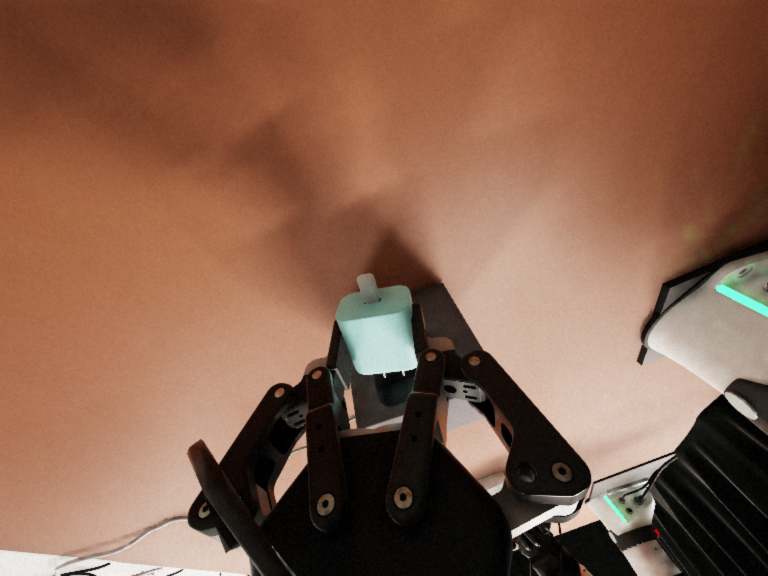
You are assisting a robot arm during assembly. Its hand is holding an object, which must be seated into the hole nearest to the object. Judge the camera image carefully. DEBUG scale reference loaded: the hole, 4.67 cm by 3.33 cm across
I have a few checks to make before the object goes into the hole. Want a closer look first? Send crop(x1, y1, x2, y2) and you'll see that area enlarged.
crop(280, 240, 550, 510)
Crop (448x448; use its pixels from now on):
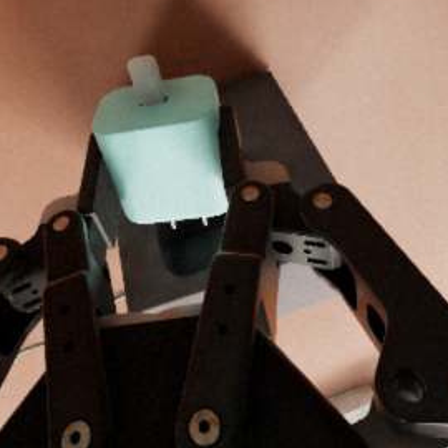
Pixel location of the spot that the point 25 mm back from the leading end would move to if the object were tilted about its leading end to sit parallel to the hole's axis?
(175, 184)
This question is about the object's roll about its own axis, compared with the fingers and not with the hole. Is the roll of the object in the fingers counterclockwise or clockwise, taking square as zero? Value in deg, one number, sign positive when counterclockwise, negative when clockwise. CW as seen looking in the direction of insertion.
-3
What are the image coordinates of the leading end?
(190, 221)
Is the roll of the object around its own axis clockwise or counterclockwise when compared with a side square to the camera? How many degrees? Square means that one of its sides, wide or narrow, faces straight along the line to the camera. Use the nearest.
16 deg clockwise
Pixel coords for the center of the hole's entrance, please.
(211, 229)
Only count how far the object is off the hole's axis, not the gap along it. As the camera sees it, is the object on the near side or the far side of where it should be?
the near side
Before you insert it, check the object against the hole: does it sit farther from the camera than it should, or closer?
Closer
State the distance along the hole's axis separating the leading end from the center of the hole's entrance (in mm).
17
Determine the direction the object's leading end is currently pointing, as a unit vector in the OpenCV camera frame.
[0.24, 0.85, 0.47]
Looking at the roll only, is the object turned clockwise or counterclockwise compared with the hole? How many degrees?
15 deg clockwise
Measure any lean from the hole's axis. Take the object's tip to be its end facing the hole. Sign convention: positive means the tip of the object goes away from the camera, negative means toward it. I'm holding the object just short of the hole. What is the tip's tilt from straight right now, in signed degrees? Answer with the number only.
-12
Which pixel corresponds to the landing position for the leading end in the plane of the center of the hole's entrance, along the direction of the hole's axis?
(198, 243)
